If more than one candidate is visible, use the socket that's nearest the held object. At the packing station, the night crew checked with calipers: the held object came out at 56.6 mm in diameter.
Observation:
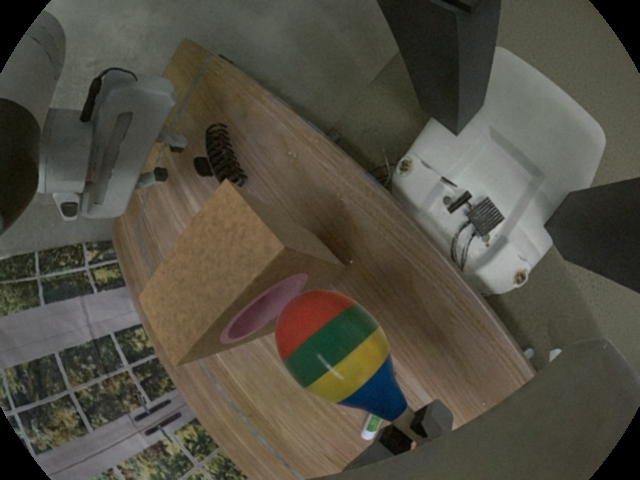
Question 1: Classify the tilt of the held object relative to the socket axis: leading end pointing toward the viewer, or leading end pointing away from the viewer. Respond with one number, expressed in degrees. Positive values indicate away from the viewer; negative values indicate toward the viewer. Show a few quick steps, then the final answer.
If it were straight, the held object would be seen about 78° from end-on
It's seen about 74° from end-on
Its rear end leans 78 - 74 = 4° toward the viewer, so its leading end points away from the viewer
Answer: 4
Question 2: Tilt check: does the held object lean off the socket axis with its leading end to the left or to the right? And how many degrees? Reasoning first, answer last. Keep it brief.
Leading end at [291, 300]
50 mm back along its center line: [348, 363]
If it were straight, that would be at [347, 363]
The difference has a component of 0.3 px to the left
At about 1.75 px/mm, that's 0.3 / 1.75 = 0.2 mm
Its rear end leans asin(0.2 / 50) = 0° that way
Answer: 0°
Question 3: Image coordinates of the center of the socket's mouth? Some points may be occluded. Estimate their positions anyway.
[265, 310]
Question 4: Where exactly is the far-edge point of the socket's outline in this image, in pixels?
[273, 316]
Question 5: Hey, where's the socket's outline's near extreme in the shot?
[255, 302]
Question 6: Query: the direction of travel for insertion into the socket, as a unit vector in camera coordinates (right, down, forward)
[-0.66, -0.68, 0.30]
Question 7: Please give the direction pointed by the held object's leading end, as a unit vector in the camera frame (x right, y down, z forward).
[-0.66, -0.65, 0.37]
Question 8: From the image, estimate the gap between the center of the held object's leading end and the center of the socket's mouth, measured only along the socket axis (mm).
8.6
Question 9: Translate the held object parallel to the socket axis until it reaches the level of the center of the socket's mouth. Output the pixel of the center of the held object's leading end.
[282, 290]
